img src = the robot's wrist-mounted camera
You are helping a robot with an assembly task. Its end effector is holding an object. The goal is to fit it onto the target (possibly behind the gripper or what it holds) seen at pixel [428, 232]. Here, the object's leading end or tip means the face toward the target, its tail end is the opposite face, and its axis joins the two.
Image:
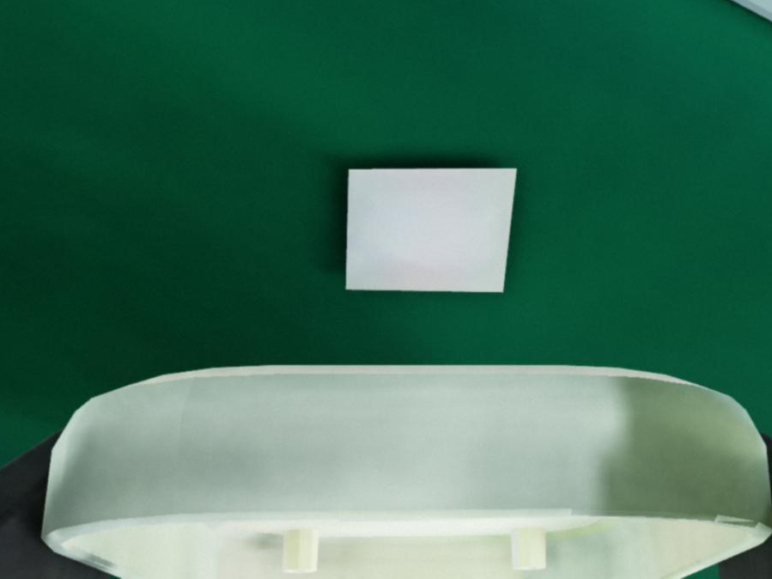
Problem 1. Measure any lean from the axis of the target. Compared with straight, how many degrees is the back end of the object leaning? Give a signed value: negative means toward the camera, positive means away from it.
+29°
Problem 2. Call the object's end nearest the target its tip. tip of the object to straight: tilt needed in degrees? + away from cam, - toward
+29°
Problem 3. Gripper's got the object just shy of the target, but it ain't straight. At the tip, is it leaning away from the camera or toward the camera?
Toward
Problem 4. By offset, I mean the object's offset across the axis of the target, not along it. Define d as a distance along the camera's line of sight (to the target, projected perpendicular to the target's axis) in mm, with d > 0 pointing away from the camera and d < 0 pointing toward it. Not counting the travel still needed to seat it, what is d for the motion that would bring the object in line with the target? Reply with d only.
7.3
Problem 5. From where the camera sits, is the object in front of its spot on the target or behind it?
in front
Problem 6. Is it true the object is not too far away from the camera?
Yes
